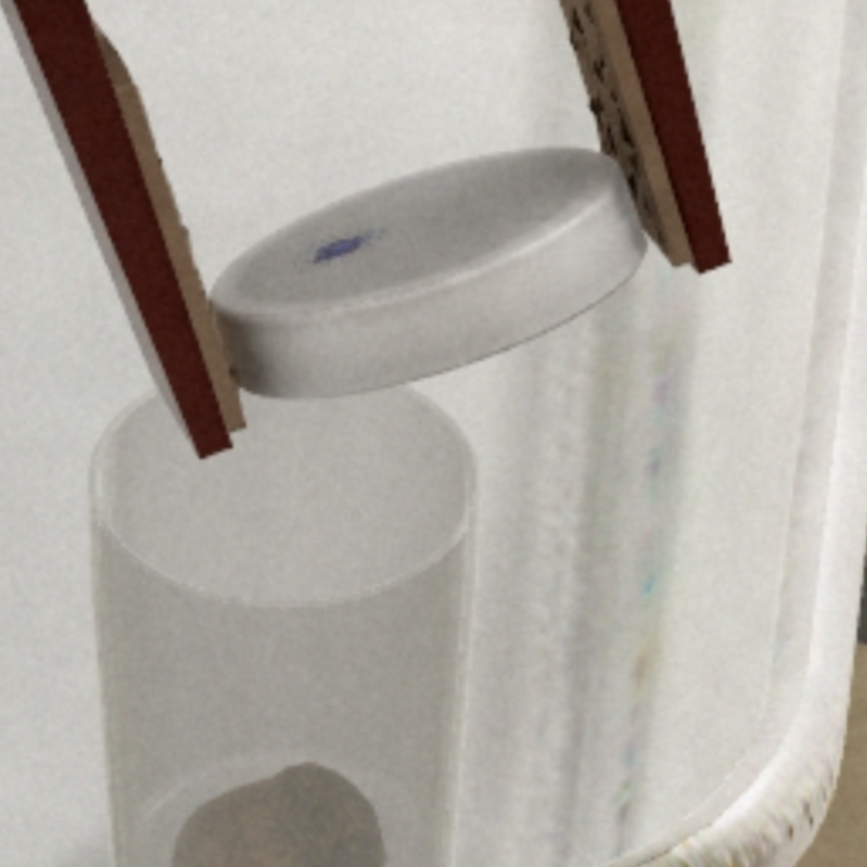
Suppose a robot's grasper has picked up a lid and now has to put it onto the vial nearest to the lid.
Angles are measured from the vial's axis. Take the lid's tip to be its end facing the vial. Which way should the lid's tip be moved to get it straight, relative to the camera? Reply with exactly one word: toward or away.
away
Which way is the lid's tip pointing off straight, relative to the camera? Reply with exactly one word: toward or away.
toward
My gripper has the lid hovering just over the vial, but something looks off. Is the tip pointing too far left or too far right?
Too far right.
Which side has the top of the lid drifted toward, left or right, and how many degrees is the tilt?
Left, 18.3°
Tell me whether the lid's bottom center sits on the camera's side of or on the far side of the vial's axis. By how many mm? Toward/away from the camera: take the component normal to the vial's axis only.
5.3 mm to the far side
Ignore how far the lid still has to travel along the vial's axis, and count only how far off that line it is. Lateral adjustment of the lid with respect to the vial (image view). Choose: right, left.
Left
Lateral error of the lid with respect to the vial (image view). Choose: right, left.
Right
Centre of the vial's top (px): (283, 477)
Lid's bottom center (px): (440, 311)
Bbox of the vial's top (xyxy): [85, 351, 481, 606]
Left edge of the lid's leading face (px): (232, 374)
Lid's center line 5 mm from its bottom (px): (424, 265)
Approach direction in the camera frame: [-0.02, 0.76, 0.65]
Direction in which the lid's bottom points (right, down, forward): [0.30, 0.90, 0.30]
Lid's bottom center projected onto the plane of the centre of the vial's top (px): (437, 445)
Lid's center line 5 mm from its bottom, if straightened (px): (440, 272)
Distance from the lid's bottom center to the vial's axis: 16.3 mm
